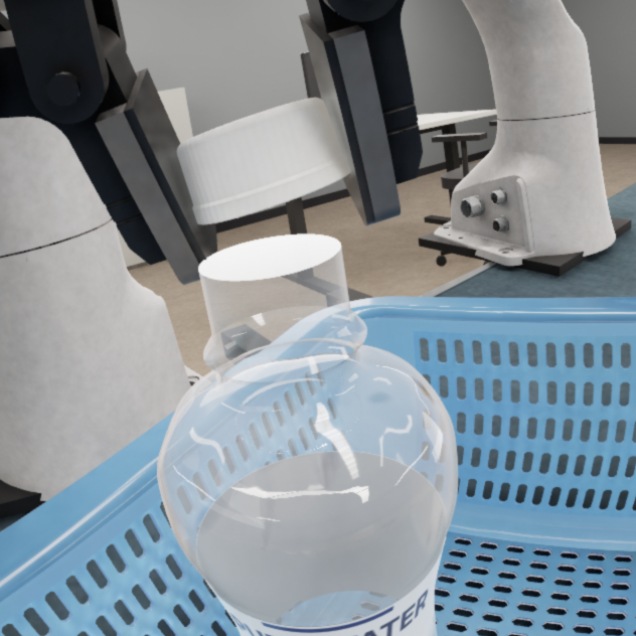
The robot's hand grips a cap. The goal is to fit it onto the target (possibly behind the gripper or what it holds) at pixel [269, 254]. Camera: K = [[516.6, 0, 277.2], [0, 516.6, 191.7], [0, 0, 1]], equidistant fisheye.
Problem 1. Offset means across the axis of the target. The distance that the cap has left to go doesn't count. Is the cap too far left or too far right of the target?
right
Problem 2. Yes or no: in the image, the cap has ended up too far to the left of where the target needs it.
No
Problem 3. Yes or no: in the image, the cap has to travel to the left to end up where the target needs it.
Yes
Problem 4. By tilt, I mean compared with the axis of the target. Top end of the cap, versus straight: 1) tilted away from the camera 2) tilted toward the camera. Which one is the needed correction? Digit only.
2
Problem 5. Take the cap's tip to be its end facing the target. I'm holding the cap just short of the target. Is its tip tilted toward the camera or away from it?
Toward the camera.
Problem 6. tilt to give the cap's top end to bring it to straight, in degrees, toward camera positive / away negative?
+4°
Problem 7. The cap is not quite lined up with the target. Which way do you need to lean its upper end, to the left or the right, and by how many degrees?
To the right, 9°
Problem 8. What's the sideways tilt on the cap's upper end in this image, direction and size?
Left, 9°
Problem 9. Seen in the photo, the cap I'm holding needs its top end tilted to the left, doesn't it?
No
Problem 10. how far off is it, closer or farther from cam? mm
farther, 10 mm
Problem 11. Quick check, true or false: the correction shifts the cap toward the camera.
True
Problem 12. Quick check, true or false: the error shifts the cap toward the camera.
False
